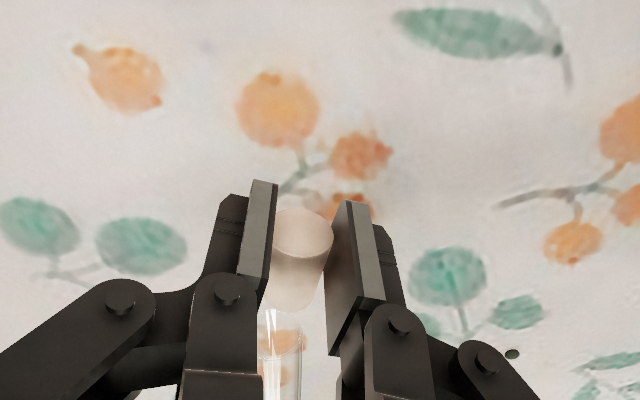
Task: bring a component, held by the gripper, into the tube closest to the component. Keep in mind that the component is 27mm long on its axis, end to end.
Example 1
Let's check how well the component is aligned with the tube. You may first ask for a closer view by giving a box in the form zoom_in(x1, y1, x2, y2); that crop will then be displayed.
zoom_in(180, 210, 370, 400)
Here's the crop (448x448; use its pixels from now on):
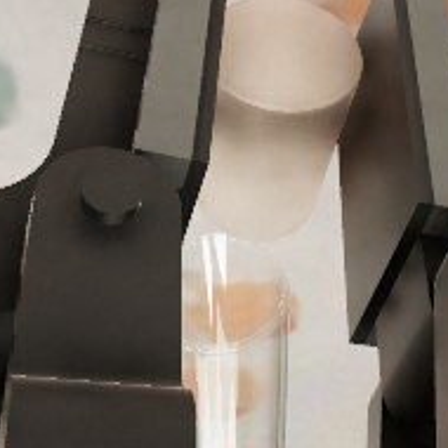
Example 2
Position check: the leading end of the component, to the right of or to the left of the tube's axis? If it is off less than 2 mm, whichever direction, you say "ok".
Right
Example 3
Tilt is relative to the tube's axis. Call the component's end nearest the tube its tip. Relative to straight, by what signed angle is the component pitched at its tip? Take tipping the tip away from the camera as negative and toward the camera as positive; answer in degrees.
-6.0°
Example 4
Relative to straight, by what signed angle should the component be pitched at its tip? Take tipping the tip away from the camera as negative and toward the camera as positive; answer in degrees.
+6.0°
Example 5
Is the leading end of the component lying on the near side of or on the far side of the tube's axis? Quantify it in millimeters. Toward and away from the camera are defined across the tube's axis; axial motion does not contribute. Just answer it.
Far side, 7.4 mm
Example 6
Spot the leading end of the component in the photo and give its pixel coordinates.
(254, 193)
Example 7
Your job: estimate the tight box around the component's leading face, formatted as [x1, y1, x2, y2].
[193, 146, 315, 245]
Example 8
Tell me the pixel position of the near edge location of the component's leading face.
(255, 245)
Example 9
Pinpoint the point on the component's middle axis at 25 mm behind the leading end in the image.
(279, 61)
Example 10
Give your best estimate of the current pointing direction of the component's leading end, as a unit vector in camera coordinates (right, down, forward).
[-0.16, 0.74, 0.65]
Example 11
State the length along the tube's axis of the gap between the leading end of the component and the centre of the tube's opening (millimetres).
9.6 mm
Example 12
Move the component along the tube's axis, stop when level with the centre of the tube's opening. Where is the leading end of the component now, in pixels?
(254, 243)
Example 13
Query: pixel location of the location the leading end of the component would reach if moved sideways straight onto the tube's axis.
(215, 237)
